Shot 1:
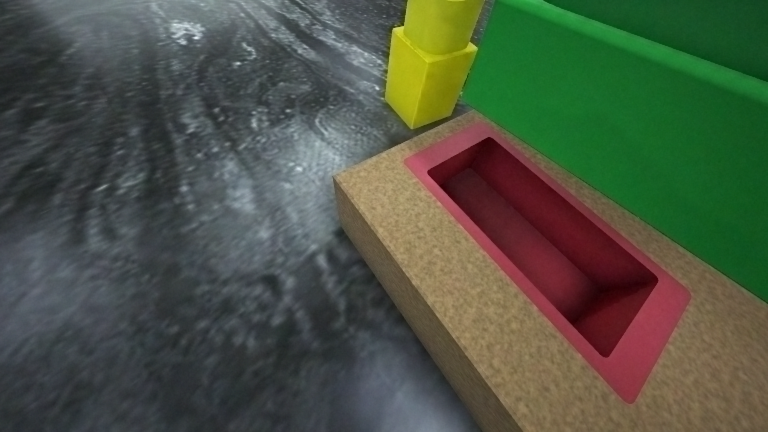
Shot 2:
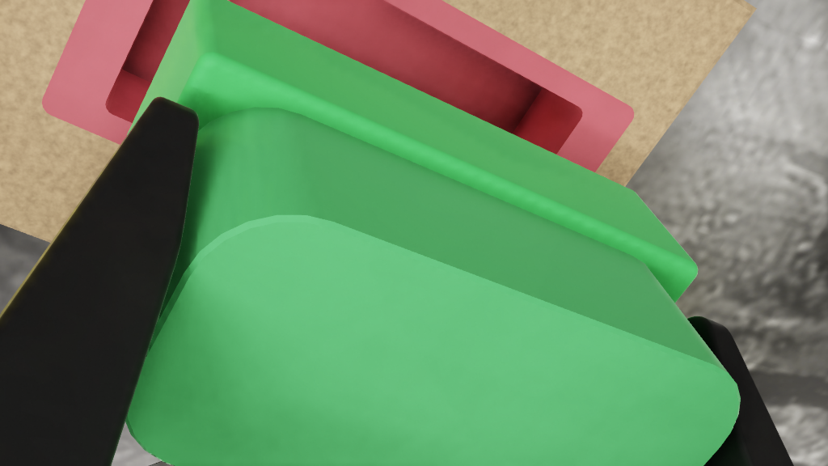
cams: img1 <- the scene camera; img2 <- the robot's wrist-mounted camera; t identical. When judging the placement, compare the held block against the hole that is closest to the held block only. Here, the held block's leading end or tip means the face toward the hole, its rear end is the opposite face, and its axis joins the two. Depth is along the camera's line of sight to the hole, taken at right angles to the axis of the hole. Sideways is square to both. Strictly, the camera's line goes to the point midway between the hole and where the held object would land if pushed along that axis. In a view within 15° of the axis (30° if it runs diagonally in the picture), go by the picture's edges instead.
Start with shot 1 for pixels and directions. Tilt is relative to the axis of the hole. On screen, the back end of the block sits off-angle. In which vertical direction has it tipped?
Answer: Up

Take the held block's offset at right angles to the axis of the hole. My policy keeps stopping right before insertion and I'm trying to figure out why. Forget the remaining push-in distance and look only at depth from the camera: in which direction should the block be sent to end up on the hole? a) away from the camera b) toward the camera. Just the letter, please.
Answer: b

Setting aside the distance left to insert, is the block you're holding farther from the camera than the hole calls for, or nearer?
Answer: Farther

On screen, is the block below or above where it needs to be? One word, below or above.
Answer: above

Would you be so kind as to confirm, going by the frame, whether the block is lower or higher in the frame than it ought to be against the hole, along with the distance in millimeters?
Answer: Higher, 1.1 mm
